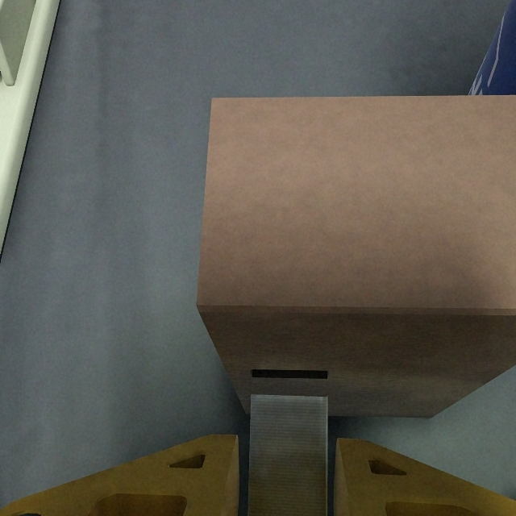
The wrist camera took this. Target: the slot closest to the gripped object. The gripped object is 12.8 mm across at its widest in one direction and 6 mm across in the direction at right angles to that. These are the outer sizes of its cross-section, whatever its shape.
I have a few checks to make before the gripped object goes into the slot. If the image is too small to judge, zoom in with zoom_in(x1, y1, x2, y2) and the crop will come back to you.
zoom_in(150, 276, 390, 516)
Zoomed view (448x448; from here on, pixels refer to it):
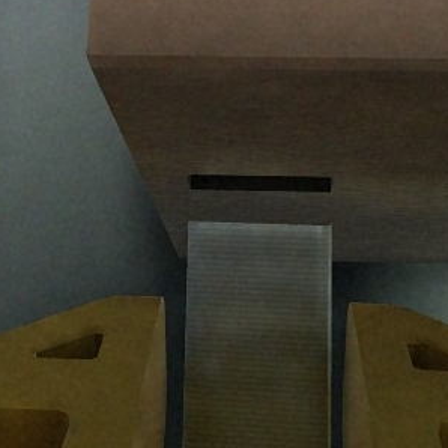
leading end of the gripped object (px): (260, 222)
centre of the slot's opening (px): (260, 183)
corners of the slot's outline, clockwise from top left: (186, 174), (335, 177), (330, 192), (190, 189)
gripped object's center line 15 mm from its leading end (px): (258, 393)
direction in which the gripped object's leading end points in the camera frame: [0.03, -0.98, 0.20]
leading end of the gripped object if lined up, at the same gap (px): (260, 221)
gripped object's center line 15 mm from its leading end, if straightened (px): (259, 396)
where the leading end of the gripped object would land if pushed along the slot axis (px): (260, 184)

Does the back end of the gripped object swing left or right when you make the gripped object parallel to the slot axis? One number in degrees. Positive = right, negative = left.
0

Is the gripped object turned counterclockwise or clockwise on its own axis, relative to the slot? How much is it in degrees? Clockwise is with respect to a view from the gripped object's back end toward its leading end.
counterclockwise, 7 degrees

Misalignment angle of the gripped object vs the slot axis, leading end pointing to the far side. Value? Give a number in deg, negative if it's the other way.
-12

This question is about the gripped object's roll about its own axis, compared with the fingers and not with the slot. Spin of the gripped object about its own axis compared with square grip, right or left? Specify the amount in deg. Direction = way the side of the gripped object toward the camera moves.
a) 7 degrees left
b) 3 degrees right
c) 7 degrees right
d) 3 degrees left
a
